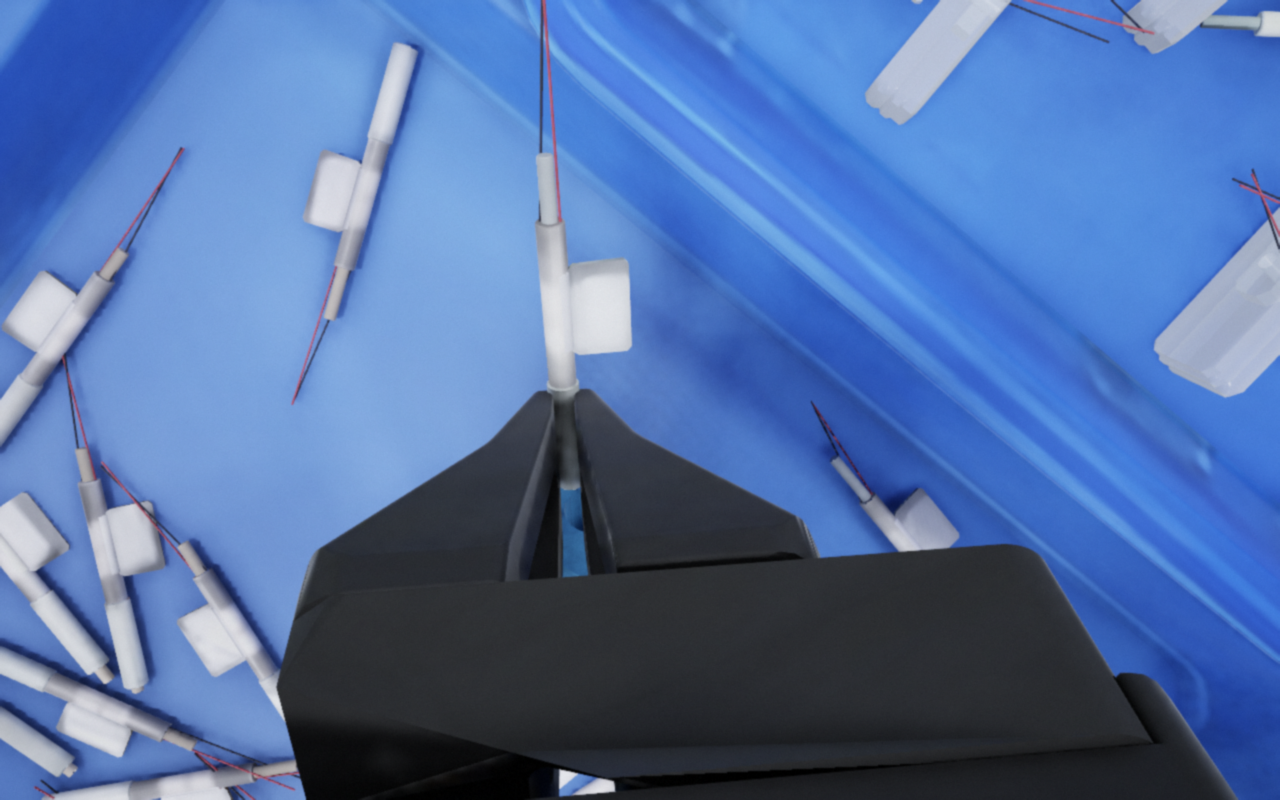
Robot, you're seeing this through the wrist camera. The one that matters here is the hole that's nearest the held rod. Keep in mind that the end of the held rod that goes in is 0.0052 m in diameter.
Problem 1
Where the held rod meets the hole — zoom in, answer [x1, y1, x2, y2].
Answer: [390, 330, 700, 640]
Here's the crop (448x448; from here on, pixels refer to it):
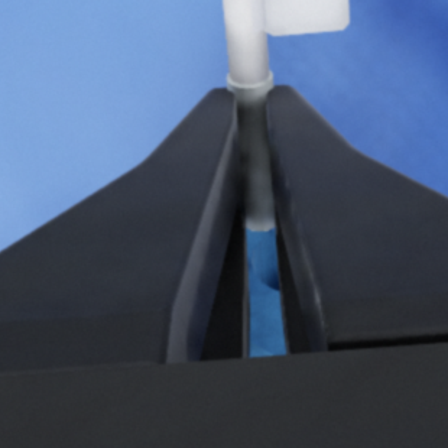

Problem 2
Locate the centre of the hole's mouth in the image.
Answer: [295, 258]

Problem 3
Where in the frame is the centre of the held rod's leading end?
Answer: [261, 219]

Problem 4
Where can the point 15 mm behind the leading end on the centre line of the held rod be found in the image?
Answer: [253, 114]

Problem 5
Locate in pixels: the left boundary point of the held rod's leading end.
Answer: [239, 221]

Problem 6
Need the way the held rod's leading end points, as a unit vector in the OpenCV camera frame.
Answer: [0.03, 0.85, 0.53]

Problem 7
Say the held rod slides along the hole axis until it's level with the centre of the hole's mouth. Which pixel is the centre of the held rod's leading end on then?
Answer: [265, 281]

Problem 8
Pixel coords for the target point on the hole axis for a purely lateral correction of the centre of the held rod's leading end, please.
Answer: [292, 196]

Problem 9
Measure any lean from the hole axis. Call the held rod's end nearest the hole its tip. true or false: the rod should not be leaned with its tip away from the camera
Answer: false

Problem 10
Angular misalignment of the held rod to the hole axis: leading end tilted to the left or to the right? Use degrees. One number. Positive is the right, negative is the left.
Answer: 0.1

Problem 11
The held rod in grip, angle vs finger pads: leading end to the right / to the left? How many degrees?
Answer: left, 0.1°

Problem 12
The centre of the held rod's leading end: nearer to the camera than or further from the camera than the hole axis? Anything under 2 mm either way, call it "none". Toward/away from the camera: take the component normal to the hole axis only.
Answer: nearer

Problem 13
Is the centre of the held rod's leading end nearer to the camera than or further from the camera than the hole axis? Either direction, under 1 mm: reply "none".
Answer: nearer
